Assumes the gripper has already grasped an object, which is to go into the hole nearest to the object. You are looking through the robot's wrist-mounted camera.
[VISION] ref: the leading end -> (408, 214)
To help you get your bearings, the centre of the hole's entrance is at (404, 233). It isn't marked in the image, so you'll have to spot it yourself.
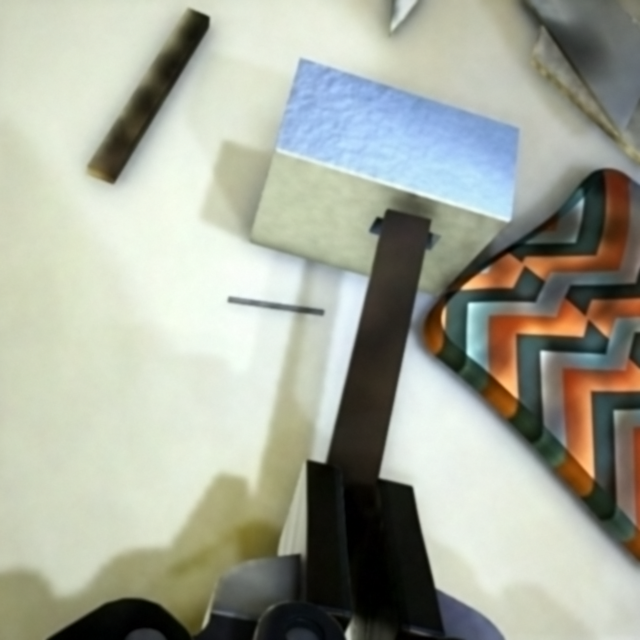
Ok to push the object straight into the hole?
No. Swing the object's tail end 2° right and 6° towards the camera, pivoting on its leading end. Move the object 10.0 mm away from the camera. Then push it straight in.
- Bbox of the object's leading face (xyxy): [385, 206, 431, 223]
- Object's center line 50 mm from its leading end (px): (362, 432)
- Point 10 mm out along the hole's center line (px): (398, 270)
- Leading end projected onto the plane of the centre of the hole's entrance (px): (409, 210)
